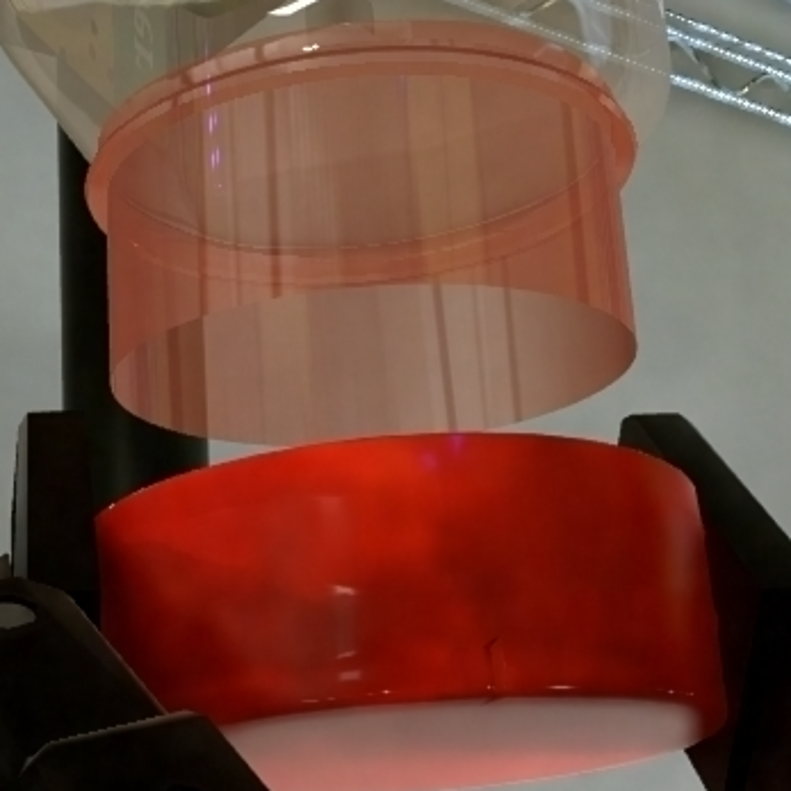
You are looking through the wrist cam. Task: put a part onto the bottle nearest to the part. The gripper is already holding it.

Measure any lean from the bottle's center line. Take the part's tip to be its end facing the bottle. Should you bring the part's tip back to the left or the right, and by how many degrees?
The right, 2°

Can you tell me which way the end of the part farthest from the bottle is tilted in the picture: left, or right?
Right

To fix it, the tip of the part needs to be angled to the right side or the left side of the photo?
It needs to be angled to the right side.

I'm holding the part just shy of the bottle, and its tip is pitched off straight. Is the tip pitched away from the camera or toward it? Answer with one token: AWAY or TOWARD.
AWAY

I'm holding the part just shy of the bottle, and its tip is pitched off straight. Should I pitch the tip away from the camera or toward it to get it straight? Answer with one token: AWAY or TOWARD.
TOWARD

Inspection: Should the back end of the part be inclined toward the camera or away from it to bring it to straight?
The back end should be inclined 3° away from the camera.
